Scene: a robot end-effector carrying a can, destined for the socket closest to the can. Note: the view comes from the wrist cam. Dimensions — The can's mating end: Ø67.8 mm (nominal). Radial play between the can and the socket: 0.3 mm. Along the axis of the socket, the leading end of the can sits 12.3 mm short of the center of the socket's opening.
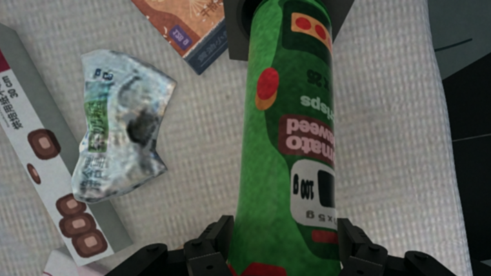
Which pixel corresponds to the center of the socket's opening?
[280, 22]
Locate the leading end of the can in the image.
[291, 31]
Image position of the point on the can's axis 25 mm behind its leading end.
[290, 54]
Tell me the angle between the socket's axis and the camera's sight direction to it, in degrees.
47
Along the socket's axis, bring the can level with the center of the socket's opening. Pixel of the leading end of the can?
[291, 18]
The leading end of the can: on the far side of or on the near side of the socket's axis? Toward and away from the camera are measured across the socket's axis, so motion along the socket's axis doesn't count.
near side
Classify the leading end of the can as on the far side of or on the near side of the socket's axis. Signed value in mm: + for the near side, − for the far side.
+3.5
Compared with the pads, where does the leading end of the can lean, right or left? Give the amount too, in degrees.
1° right
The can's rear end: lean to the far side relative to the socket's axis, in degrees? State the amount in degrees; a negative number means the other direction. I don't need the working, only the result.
-9
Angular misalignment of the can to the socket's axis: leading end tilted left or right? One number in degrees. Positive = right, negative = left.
+1
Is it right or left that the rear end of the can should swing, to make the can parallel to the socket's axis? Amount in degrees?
1° right
